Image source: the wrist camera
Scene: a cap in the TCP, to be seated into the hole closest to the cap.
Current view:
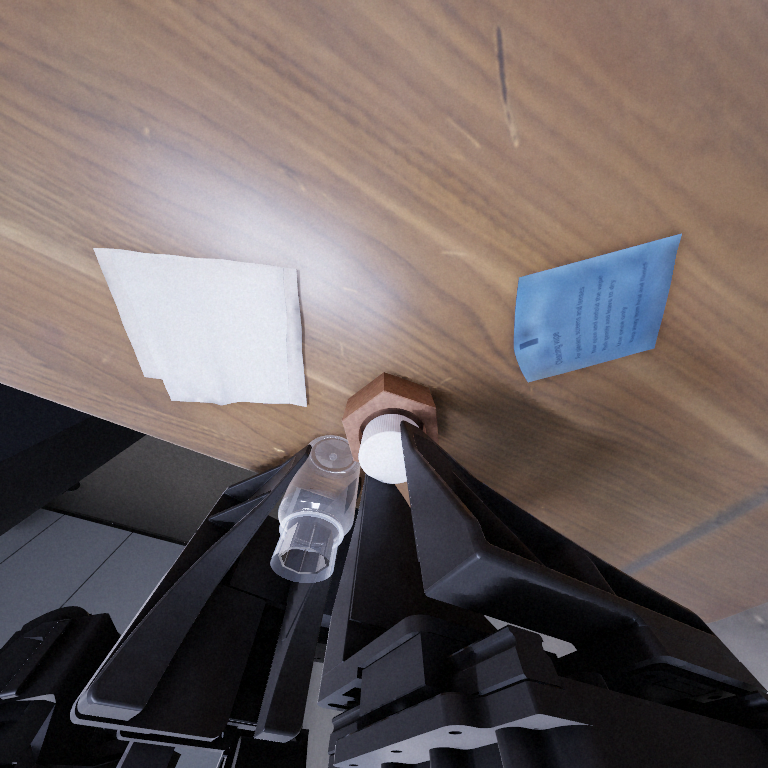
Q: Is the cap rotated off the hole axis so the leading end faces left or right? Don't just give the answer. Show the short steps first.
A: Leading end at (392, 439)
10 mm back along its center line: (392, 450)
If it were straight, that would be at (393, 450)
The difference has a component of 1.0 px left
At about 1.72 px/mm, that's 1.0 / 1.72 = 0.6 mm
Its rear end leans asin(0.6 / 10) = 3° that way, so its leading end points right
Answer: right

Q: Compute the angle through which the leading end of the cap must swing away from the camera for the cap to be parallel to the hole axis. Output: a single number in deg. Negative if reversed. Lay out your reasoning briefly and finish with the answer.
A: Leading end at (392, 439)
10 mm back along its center line: (392, 450)
If it were straight, that would be at (393, 450)
The difference has a component of 0.5 px toward the camera
At about 1.32 px/mm, that's 0.5 / 1.32 = 0.4 mm
Its rear end leans asin(0.4 / 10) = 2° that way, so its leading end points away from the camera
Answer: -2

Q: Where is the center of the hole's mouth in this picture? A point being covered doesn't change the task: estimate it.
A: (392, 436)

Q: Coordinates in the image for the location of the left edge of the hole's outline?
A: (358, 438)

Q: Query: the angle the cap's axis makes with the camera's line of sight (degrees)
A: 38

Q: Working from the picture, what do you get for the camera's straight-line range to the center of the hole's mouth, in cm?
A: 15.0 cm

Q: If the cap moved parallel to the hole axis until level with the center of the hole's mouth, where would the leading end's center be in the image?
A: (392, 436)

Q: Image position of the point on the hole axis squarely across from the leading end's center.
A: (392, 439)
